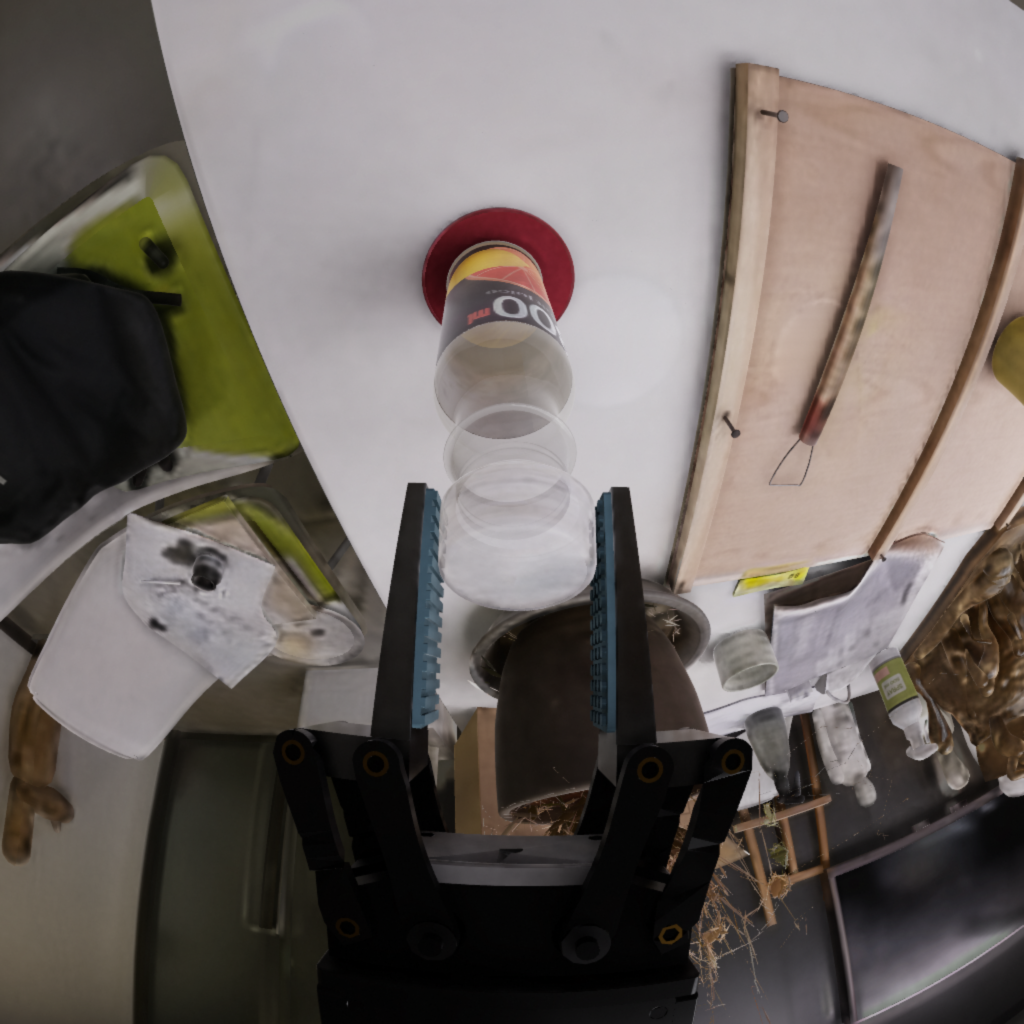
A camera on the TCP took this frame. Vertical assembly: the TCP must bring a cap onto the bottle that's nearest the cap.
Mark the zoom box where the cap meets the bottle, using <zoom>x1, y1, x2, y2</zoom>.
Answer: <zoom>420, 370, 660, 610</zoom>
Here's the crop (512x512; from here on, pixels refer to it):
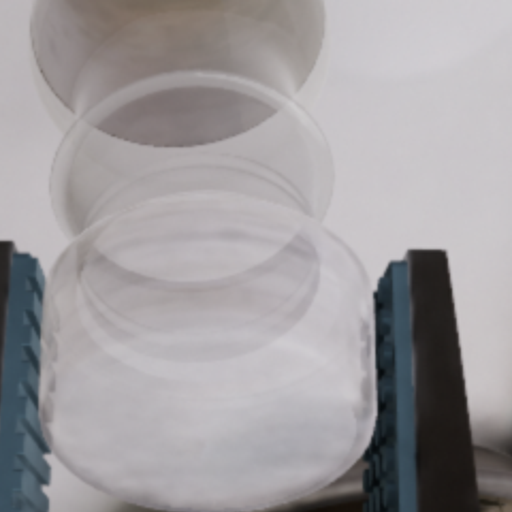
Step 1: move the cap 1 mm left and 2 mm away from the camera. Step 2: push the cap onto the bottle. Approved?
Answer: Not yet. Swing the cap's tail end 4.1° right and 4.2° towards the camera, pivoting on its leading end. Then make that move, and slide it straight on.
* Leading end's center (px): x=207, y=305
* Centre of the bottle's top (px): x=199, y=267
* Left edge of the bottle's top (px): x=75, y=278
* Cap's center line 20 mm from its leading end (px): x=207, y=436
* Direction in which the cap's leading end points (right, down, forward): [0.01, -0.76, 0.64]
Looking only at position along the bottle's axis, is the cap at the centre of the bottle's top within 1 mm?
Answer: No
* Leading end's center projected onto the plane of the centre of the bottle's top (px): x=203, y=258
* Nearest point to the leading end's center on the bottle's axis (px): x=203, y=314
